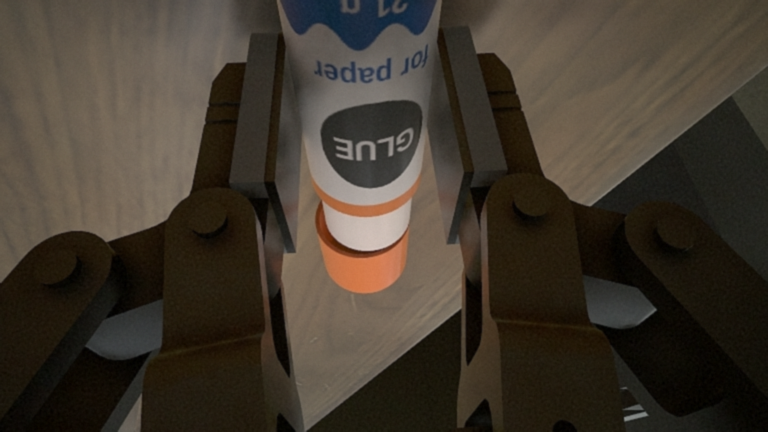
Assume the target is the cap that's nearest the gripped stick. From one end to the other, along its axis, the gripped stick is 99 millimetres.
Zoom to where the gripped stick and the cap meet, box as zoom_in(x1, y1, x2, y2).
zoom_in(190, 0, 540, 350)
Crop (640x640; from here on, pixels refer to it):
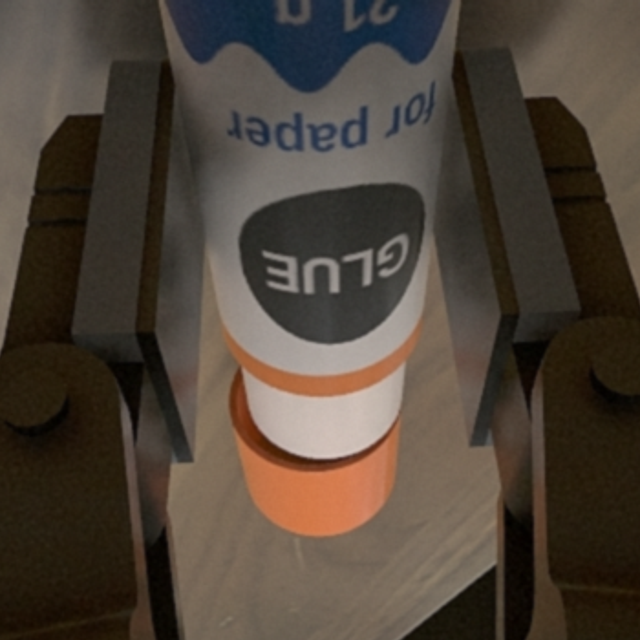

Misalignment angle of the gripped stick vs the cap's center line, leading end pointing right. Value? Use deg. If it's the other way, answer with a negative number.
-1

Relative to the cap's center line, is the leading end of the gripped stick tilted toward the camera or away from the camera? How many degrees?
1 degree away

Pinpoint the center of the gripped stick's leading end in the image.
(324, 390)

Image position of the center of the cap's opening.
(315, 395)

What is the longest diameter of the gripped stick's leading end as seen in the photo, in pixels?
155

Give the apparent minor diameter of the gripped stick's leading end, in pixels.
130

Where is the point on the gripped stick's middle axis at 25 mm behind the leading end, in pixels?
(321, 291)

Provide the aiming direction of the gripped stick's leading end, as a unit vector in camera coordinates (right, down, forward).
[-0.01, 0.54, 0.84]

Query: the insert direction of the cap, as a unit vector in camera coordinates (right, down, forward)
[0.00, 0.55, 0.84]

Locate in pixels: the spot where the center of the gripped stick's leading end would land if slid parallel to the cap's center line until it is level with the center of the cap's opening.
(325, 396)

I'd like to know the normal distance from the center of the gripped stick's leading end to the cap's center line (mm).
2
